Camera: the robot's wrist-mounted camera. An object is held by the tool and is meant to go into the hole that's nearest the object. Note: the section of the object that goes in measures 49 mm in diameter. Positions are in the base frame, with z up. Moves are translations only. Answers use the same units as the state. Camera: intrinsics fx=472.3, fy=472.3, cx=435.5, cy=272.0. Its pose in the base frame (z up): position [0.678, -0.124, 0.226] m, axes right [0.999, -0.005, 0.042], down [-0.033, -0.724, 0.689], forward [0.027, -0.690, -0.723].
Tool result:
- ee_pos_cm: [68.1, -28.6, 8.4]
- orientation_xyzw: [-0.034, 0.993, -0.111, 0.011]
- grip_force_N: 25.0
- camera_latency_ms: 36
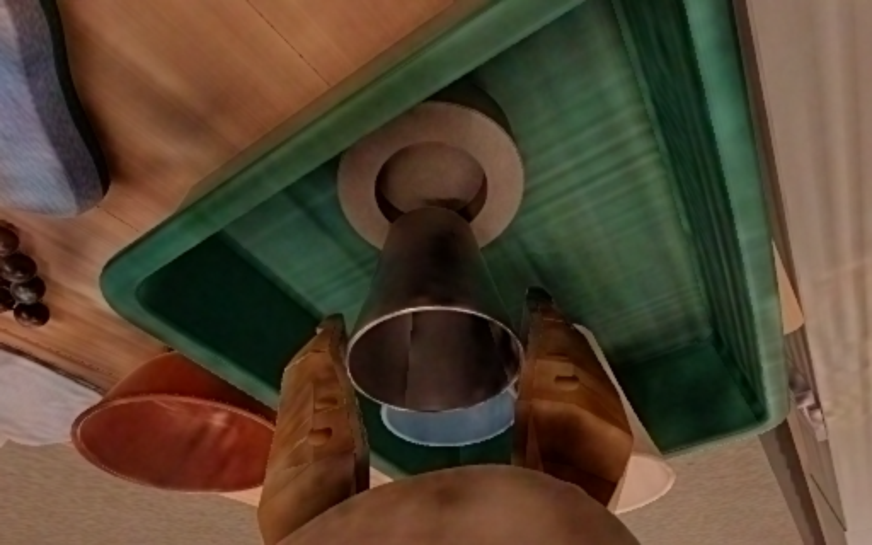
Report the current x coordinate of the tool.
68.1

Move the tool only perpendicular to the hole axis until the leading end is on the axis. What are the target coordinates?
[68.2, -26.1, 8.4]

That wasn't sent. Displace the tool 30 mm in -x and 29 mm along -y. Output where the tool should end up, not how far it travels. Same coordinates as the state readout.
[65.1, -31.5, 8.4]
